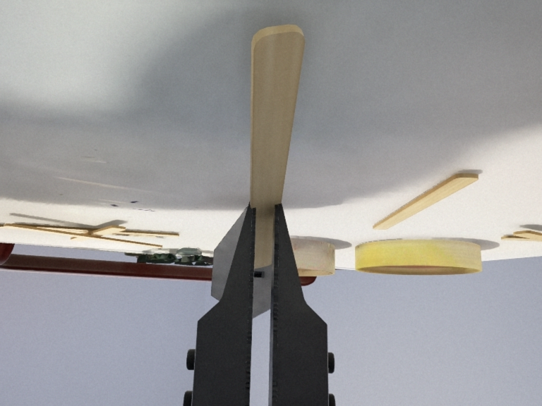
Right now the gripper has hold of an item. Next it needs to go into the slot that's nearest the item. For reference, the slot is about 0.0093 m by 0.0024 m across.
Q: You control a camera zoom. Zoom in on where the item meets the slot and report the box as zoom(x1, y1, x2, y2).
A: zoom(190, 220, 290, 320)
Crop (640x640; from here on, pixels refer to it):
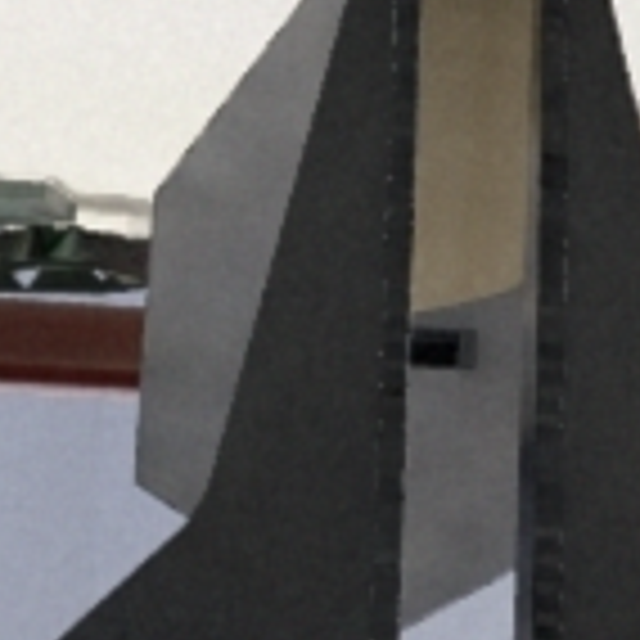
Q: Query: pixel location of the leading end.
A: (452, 291)
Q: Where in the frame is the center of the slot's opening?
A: (393, 346)
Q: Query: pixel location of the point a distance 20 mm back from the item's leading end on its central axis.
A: (462, 169)
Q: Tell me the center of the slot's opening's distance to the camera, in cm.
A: 19.6 cm
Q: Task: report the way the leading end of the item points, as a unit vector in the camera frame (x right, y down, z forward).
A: [-0.05, 0.46, 0.89]
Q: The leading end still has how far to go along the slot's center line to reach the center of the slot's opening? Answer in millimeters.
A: Unclear from nearly end-on: about 10 to 31 mm. A look from the side would settle it.
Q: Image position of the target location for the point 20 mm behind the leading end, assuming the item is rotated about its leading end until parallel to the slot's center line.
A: (459, 260)
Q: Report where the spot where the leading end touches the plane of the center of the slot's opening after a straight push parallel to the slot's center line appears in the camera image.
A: (446, 321)
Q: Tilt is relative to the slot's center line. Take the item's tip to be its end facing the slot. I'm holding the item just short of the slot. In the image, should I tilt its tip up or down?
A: Up
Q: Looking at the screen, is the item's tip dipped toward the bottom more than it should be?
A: Yes
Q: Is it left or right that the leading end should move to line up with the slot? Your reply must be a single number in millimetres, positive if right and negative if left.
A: -3.7
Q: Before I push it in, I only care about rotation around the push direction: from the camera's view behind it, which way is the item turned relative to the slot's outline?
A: Counterclockwise
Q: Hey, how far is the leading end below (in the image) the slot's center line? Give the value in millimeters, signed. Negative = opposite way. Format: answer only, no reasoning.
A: -1.7
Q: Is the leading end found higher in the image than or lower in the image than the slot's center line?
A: higher
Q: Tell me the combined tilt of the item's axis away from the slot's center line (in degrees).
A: 14
